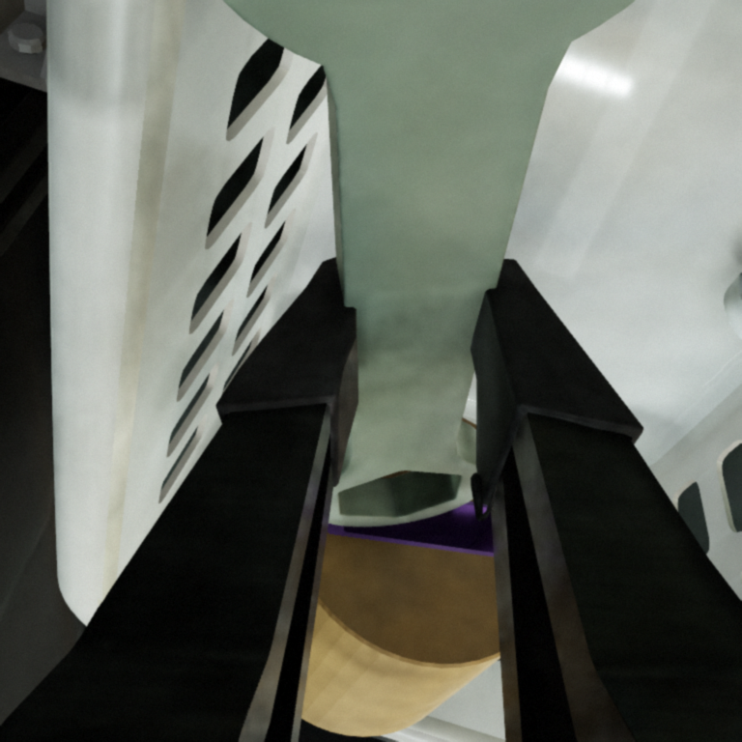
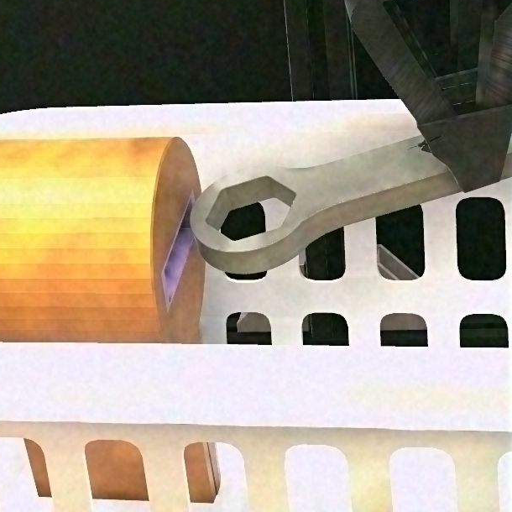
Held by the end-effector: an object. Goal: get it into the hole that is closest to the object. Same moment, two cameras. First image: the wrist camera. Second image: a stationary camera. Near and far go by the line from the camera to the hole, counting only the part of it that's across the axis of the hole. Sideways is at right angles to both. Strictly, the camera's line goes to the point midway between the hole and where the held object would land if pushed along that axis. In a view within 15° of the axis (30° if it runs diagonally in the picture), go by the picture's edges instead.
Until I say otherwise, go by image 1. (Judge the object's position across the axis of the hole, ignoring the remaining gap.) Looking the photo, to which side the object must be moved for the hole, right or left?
Right
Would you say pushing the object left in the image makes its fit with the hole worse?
Yes
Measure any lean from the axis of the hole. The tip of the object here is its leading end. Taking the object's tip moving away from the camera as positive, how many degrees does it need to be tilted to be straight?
-16°
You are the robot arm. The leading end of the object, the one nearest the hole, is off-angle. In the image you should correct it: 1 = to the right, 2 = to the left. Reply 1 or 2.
2
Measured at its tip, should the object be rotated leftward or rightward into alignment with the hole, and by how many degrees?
Leftward, 8°
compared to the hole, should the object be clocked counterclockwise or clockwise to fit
clockwise
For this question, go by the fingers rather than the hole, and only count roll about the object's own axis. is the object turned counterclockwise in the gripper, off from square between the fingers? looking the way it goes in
yes
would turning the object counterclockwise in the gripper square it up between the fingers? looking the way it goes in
no
